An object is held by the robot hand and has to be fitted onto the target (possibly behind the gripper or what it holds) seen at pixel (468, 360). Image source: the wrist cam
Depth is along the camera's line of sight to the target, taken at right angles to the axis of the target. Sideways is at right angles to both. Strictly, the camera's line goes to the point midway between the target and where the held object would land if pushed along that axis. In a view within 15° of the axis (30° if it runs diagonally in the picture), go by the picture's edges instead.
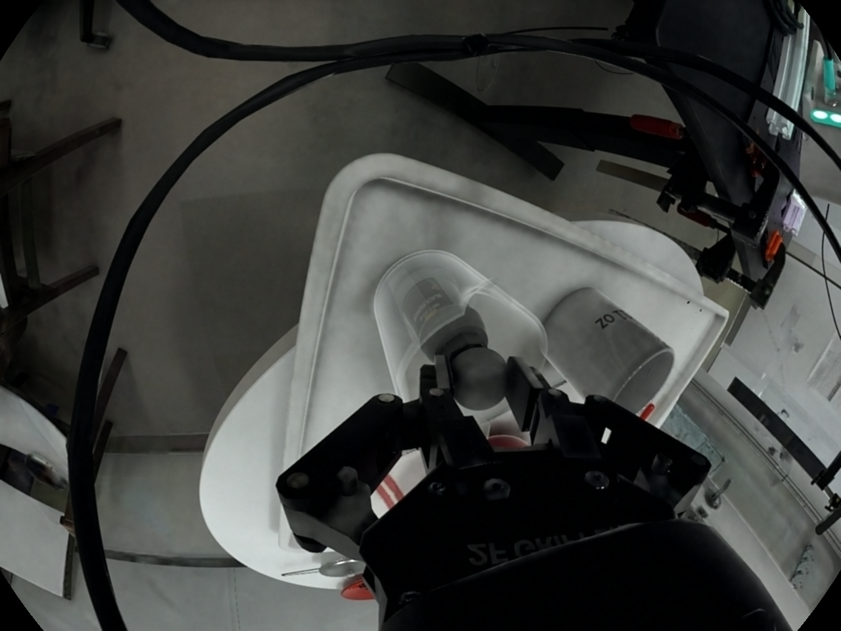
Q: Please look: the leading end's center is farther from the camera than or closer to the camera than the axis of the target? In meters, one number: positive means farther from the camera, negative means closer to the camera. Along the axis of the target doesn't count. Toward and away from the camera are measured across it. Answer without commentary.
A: 0.002
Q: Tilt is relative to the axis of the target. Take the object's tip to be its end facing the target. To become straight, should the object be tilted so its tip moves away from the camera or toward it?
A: It should be tilted so its tip moves toward the camera.
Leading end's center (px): x=477, y=376
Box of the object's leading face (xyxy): [446, 347, 507, 403]
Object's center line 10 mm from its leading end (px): x=481, y=385
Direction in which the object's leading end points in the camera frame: [0.00, -0.27, 0.96]
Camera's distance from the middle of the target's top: 17.5 cm
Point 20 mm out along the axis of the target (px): x=486, y=386
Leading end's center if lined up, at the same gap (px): x=477, y=373
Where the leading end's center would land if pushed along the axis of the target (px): x=469, y=363
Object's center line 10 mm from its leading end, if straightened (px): x=486, y=389
